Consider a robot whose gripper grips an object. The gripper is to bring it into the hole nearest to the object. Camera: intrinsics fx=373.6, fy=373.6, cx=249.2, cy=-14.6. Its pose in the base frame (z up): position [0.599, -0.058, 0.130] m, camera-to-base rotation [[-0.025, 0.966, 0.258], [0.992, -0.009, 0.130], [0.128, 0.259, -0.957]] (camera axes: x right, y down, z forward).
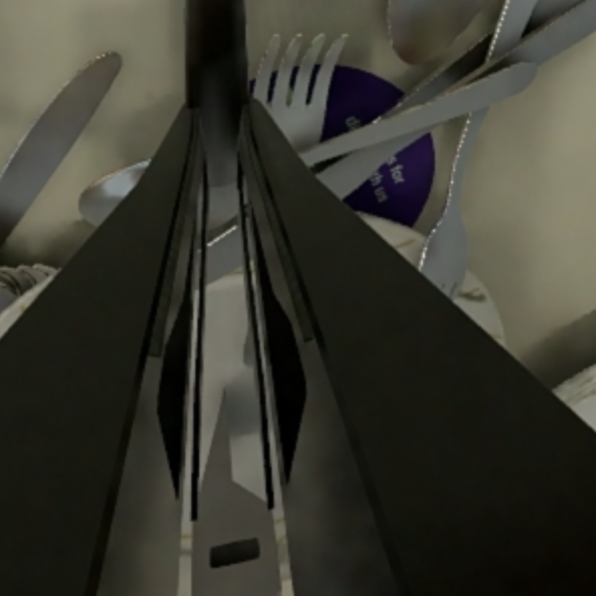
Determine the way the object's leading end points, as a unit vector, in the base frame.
[1.00, 0.04, -0.09]

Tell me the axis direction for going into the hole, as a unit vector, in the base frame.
[1.00, 0.00, 0.00]

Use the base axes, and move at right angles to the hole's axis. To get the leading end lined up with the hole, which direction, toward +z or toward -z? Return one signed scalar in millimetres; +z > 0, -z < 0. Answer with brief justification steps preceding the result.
Move to the right ≈ 6.1 mm, along [0.00, 1.00, 0.09]
Move further from the camera ≈ -5.5 mm, along [0.00, 0.09, -1.00]
z: 6.1 × 0.09 + -5.5 × -1.0 = 6.0 mm
Answer: 6.0

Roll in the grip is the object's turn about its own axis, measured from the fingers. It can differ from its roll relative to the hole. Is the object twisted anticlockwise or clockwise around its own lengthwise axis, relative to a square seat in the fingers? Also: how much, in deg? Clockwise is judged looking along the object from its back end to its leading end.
Anticlockwise, 2°

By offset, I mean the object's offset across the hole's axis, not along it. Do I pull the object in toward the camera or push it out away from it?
Pull it in toward the camera, 5.5 mm.

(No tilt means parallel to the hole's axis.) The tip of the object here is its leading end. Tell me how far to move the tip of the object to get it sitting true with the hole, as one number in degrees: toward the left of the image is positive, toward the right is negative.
2°

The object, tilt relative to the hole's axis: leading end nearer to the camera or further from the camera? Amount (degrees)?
Further, 5°

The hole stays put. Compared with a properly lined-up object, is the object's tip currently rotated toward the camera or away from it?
The tip is rotated 5° away from the camera.

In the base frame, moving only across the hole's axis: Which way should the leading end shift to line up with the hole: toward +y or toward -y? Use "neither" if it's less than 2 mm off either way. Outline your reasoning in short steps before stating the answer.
Move to the right ≈ 6.1 mm, along [0.00, 1.00, 0.09]
Move further from the camera ≈ -5.5 mm, along [0.00, 0.09, -1.00]
y: 6.1 × 1.0 + -5.5 × 0.09 = 5.6 mm
Answer: +y
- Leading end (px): (220, 182)
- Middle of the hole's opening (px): (234, 552)
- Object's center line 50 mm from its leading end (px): (214, 11)
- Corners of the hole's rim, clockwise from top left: (209, 547), (258, 536), (260, 558), (209, 569)
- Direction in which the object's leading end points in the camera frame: [0.00, 0.94, 0.35]
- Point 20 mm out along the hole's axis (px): (235, 519)
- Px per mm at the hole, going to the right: 2.8
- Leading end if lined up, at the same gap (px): (243, 199)
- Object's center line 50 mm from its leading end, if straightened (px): (221, 4)
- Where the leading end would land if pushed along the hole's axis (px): (218, 528)
